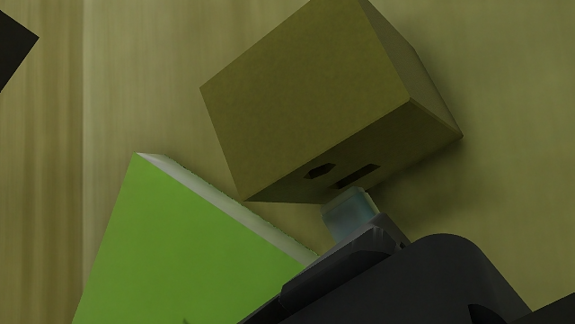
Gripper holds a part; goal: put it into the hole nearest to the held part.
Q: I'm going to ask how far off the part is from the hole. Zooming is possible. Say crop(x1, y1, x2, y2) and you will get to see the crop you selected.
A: crop(280, 140, 410, 270)
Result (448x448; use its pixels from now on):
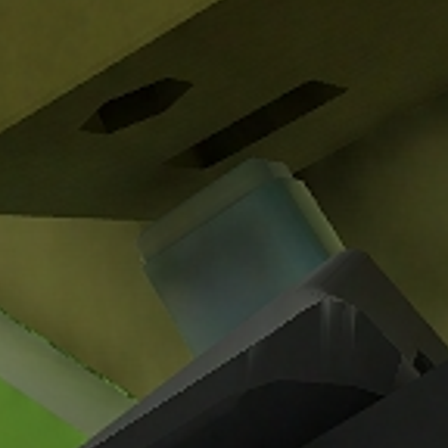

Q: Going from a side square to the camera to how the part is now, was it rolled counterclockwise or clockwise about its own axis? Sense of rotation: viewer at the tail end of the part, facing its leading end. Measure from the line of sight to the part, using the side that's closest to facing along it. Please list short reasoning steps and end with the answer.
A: Across its leading end, its midline runs from x=144, y=239 to x=270, y=154
Square to the camera, that would run from x=139, y=237 to x=274, y=157
So it's rolled about 14° counterclockwise
Answer: counterclockwise

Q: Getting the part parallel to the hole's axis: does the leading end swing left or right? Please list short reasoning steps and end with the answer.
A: Leading end at x=206, y=197
10 mm back along its center line: x=261, y=287
If it were straight, that would be at x=249, y=292
The difference has a component of 12.9 px right
At about 10.65 px/mm, that's 12.9 / 10.65 = 1.2 mm
Its tail end leans asin(1.2 / 10) = 7° that way, so its leading end points left
Answer: right

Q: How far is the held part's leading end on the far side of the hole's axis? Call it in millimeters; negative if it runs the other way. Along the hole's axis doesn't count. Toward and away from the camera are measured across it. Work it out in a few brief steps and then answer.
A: Leading end at x=206, y=197, hole at x=255, y=126
Gap along the axis ≈ 3.4 mm
Pushed straight in, it lands at x=192, y=166
Its miss has a component of 10.5 px farther from the camera
Scale that way ≈ 2.47 px/mm
Offset = 10.5 / 2.47 = 4.3 mm
Answer: 4.3

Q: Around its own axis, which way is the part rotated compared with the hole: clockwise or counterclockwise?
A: clockwise

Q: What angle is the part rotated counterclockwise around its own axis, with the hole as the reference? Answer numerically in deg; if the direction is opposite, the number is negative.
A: -6
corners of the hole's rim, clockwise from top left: x=158, y=165, x=310, y=79, x=351, y=89, x=205, y=170
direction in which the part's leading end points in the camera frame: [-0.48, -0.82, 0.32]
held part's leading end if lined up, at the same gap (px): x=270, y=158
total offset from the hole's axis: 8.2 mm
